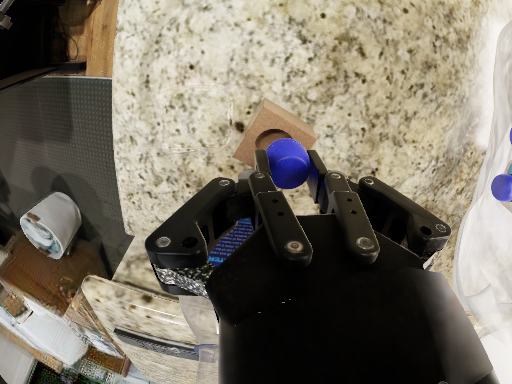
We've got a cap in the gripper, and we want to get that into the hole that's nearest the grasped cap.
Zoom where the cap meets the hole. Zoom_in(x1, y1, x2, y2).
zoom_in(240, 100, 340, 200)
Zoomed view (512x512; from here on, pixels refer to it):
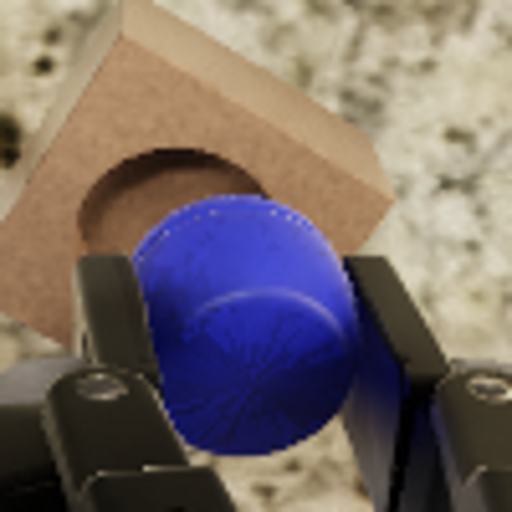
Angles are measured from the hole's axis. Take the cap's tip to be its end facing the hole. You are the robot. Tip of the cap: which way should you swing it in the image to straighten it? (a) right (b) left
a
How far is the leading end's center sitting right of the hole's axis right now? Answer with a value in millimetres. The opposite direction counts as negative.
7
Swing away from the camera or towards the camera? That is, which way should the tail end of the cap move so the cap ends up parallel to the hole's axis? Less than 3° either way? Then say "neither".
Towards
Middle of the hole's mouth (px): [176, 246]
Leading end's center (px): [228, 285]
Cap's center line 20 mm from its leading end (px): [248, 365]
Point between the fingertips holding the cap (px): [229, 319]
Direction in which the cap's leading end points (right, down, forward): [-0.03, -0.63, 0.78]
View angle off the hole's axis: 24.1°
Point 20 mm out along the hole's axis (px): [178, 304]
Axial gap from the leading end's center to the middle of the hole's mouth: 18 mm
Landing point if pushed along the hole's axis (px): [223, 232]
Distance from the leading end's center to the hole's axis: 7 mm
